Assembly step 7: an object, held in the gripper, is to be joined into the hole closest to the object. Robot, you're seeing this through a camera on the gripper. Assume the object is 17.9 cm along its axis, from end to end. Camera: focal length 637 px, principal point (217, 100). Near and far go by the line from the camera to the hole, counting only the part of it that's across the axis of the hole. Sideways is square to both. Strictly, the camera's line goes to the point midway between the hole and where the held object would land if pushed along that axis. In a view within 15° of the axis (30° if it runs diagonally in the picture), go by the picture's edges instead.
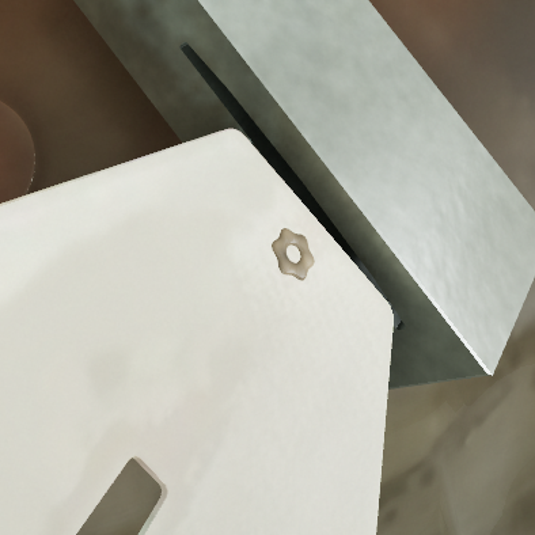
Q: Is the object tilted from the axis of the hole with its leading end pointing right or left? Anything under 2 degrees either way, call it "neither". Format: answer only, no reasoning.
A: Left

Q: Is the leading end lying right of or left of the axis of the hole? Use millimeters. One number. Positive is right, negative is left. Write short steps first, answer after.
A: Leading end at (311, 212), hole at (293, 183)
Gap along the axis ≈ 4.9 mm
Pushed straight in, it lands at (326, 196)
Its miss has a component of 32.6 px right
Scale that way ≈ 6.06 px/mm
Offset = 32.6 / 6.06 = 5.4 mm
Final answer: +5.4

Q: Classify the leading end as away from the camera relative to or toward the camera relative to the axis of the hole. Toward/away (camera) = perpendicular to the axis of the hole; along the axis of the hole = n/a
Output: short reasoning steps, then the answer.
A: Leading end at (311, 212), hole at (293, 183)
Gap along the axis ≈ 4.9 mm
Pushed straight in, it lands at (326, 196)
Its miss has a component of 13.3 px toward the camera
Scale that way ≈ 4.09 px/mm
Offset = 13.3 / 4.09 = 3.3 mm
Final answer: Toward

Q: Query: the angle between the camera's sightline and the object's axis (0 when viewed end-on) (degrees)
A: 47

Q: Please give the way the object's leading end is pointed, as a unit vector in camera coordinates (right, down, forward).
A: [0.50, -0.49, 0.71]

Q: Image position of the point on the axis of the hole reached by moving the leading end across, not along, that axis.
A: (278, 198)

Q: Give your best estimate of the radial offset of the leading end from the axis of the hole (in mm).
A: 6.3

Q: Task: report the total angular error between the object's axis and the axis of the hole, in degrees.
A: 7
